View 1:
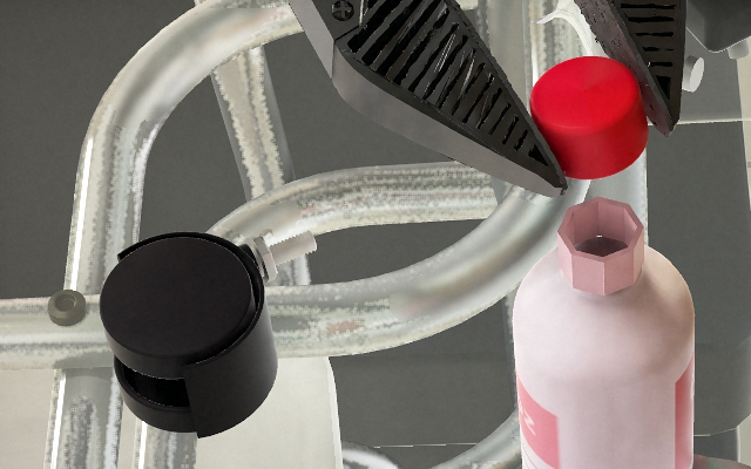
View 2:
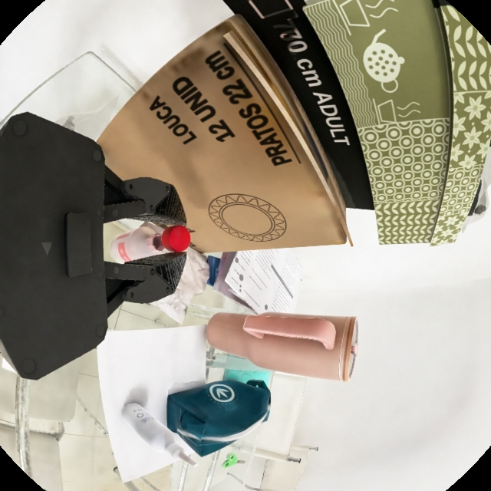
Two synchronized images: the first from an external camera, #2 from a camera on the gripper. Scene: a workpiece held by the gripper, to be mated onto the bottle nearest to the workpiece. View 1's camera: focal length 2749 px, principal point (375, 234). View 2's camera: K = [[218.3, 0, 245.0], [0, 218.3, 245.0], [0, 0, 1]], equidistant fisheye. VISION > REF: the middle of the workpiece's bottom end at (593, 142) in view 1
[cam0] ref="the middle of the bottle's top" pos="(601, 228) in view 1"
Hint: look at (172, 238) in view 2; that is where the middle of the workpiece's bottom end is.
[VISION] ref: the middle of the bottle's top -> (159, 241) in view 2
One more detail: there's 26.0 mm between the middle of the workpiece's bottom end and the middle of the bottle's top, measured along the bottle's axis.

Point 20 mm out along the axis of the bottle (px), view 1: (598, 169)
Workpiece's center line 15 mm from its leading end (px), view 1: (583, 92)
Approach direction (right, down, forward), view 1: [0.09, 0.64, 0.76]
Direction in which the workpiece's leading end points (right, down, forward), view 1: [0.20, 0.67, 0.72]
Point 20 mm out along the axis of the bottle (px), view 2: (170, 239)
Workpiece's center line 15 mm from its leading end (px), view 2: (180, 238)
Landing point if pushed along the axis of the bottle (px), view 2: (157, 241)
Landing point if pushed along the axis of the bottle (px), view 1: (596, 221)
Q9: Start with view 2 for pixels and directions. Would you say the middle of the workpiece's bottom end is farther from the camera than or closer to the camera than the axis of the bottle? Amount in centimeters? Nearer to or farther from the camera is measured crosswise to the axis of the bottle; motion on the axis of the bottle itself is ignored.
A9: Closer, 0.2 cm
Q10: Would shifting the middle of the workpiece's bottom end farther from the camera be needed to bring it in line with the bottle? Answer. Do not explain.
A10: Yes
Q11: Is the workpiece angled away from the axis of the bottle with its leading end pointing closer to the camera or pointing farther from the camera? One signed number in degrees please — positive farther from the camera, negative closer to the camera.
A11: 6
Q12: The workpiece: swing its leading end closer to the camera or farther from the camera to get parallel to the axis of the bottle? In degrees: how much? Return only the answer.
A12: Closer, 6 degrees
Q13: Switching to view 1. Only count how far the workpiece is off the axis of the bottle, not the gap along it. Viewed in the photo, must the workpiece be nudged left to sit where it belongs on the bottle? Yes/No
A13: No
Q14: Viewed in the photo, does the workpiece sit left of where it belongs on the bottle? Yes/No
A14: Yes
